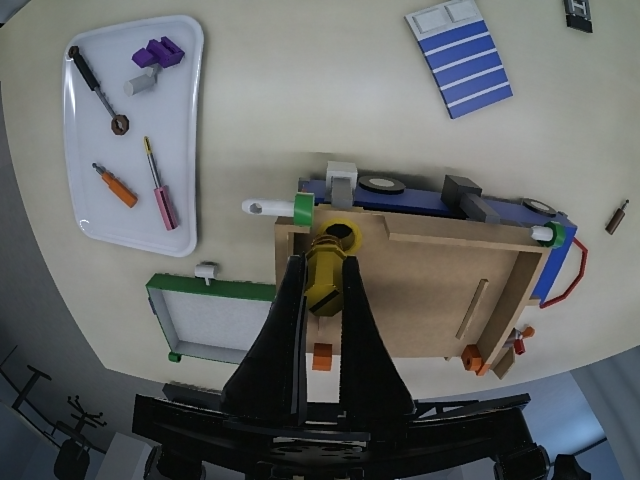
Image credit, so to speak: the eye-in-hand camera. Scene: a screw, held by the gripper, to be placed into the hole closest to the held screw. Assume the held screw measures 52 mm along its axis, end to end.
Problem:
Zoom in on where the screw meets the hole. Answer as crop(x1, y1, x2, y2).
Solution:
crop(260, 210, 370, 320)
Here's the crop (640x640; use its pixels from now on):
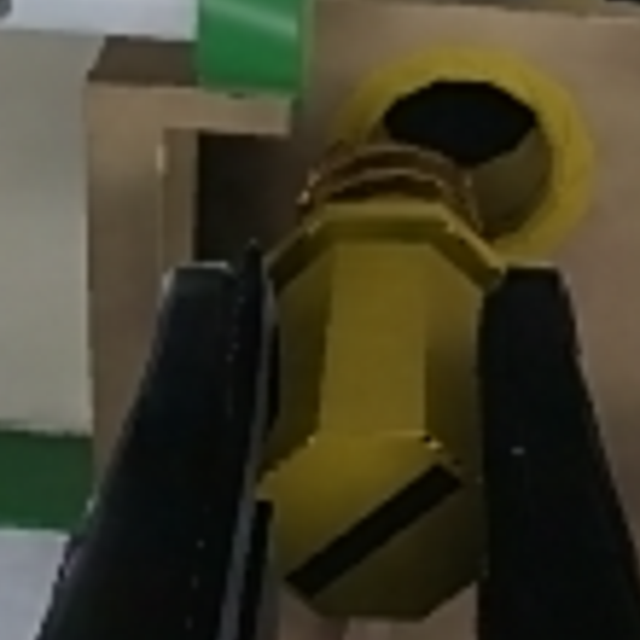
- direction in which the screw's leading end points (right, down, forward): [0.05, -0.47, 0.88]

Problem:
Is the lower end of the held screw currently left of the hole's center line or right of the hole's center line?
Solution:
left

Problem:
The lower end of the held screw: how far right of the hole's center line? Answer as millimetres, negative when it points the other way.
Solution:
-7
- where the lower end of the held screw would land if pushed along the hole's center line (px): [390, 198]
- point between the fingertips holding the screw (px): [379, 323]
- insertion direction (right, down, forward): [0.05, -0.47, 0.88]
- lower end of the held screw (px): [390, 202]
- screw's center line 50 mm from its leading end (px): [372, 514]

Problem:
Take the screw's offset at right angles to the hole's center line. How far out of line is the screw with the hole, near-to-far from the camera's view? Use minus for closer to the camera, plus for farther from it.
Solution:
+3 mm

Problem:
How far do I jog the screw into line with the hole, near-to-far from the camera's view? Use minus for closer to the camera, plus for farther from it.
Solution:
-3 mm
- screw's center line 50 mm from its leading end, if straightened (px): [369, 515]
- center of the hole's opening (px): [458, 170]
